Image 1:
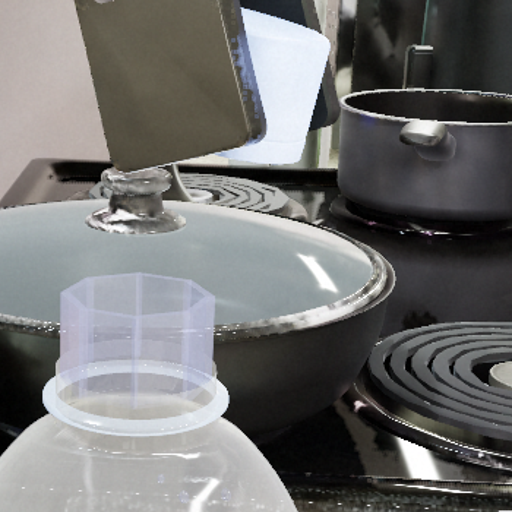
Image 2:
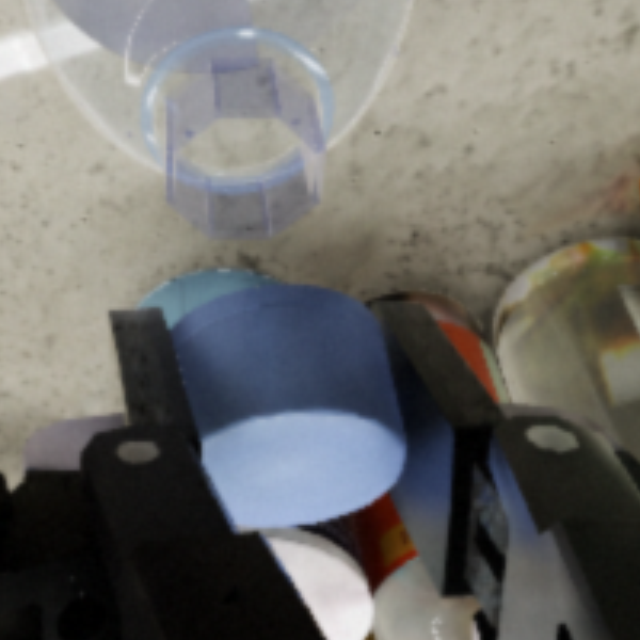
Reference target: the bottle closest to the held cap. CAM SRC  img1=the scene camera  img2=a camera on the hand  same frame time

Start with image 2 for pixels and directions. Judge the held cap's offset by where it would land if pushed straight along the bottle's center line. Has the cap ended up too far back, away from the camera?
Yes
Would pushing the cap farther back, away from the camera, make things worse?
Yes
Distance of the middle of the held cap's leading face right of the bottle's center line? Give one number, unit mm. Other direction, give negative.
+0.3
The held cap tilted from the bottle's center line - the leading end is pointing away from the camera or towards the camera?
towards
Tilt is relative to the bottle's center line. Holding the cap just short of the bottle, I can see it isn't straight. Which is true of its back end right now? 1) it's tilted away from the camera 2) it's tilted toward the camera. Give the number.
1
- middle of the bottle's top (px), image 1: (137, 294)
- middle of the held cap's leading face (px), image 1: (205, 133)
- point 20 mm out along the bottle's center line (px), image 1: (140, 172)
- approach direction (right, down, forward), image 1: [-0.02, 0.96, 0.28]
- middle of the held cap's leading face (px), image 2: (269, 351)
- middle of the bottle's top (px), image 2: (244, 176)
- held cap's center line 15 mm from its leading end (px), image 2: (285, 450)
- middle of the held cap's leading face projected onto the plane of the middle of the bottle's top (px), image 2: (253, 230)
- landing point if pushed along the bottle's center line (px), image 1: (199, 299)
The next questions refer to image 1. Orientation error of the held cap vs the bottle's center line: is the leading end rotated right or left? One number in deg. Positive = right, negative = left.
-13
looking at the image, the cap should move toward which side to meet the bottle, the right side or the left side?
the left side
